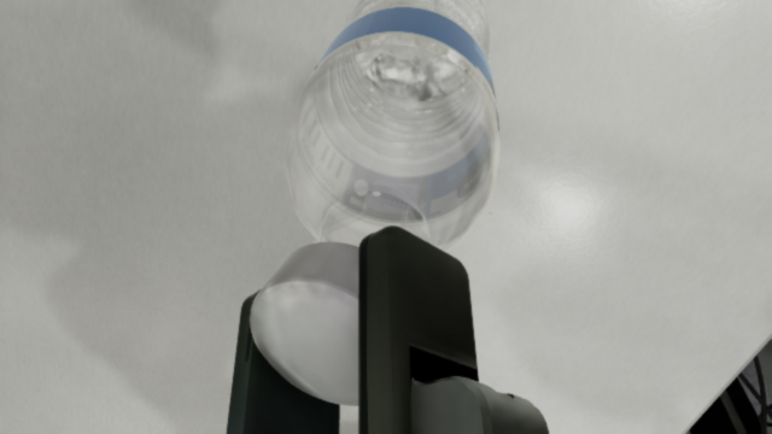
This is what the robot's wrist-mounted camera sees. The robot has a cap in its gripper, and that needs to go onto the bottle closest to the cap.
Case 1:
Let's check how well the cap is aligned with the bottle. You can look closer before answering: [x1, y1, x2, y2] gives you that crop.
[230, 150, 480, 400]
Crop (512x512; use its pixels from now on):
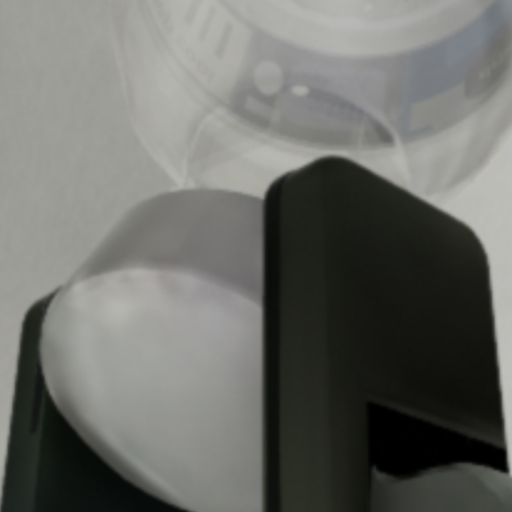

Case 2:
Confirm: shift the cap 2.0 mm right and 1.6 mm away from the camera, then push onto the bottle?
Not yet. Swing the cap's rear end 12.2° right and 4.3° toward the camera, pivoting on its leading end. Then make that move, and slide it straight on.
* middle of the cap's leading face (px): (244, 315)
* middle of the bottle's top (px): (284, 230)
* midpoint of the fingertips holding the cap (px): (247, 268)
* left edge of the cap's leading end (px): (99, 259)
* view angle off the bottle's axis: 37.4°
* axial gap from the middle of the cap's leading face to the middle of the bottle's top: 15.9 mm
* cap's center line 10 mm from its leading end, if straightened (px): (226, 392)
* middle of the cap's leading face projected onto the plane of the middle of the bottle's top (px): (268, 214)
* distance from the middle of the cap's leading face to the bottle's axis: 2.5 mm
